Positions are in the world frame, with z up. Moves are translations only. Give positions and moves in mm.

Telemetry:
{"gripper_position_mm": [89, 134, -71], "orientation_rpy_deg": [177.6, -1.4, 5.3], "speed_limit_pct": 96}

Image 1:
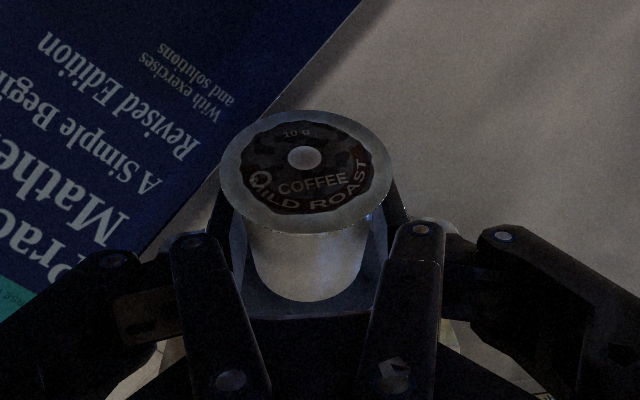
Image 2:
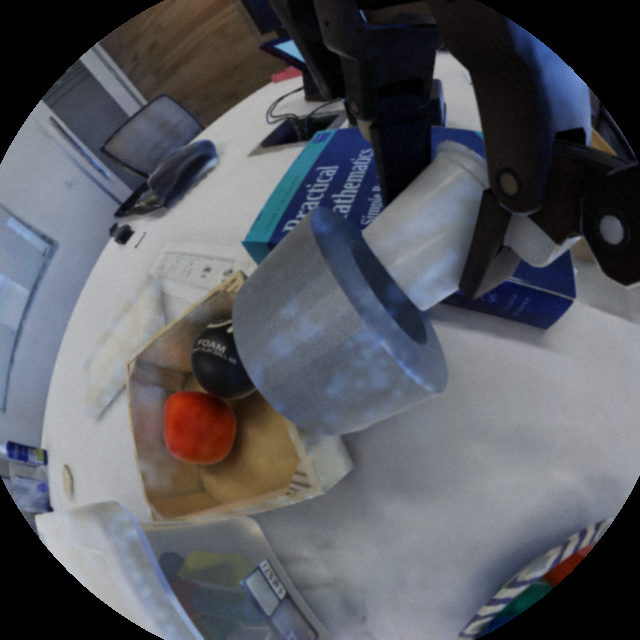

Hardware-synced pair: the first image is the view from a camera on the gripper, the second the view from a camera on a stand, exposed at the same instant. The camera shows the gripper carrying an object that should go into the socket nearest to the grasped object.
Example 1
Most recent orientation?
[177.6, -1.4, 5.3]
